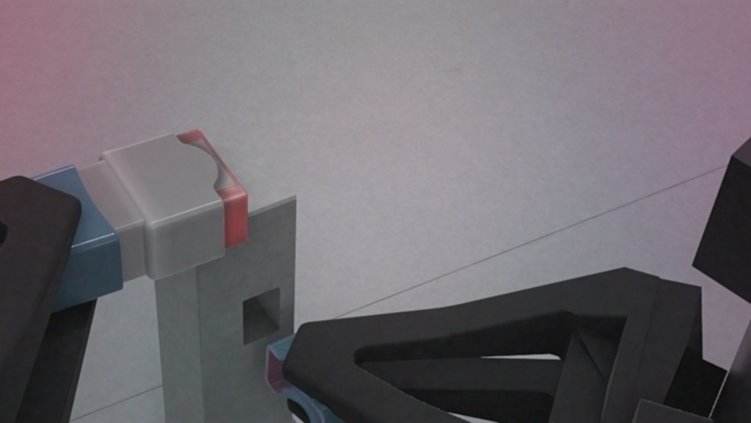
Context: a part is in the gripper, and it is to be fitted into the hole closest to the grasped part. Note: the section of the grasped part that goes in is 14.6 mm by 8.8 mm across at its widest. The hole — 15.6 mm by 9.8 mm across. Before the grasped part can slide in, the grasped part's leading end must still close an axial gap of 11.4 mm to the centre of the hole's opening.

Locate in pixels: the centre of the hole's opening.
[261, 316]
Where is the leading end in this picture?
[281, 354]
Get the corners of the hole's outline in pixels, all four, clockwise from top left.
[242, 301], [280, 285], [279, 330], [243, 346]
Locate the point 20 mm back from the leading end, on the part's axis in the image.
[331, 415]
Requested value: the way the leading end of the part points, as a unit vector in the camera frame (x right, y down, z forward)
[-0.59, -0.63, 0.51]
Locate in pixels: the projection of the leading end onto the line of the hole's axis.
[285, 348]
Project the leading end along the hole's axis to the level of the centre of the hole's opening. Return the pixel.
[257, 321]
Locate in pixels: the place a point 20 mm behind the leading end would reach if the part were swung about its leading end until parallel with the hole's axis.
[325, 414]
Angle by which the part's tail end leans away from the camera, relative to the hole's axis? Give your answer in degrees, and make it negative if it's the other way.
+5
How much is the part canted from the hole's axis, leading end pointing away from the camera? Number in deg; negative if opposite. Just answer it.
-5
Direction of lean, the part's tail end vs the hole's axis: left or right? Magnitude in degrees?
right, 2 deg
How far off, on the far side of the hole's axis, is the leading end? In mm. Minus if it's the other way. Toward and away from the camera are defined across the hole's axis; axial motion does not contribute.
+0.7
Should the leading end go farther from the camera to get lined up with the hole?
no
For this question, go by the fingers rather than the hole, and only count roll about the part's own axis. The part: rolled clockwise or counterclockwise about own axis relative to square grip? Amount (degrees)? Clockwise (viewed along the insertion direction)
clockwise, 1 deg
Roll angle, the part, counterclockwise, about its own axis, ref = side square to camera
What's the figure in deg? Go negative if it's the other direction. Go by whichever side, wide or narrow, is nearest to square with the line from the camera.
-24
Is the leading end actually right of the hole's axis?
no
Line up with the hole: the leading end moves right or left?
right
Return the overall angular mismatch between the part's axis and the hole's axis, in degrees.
6 deg
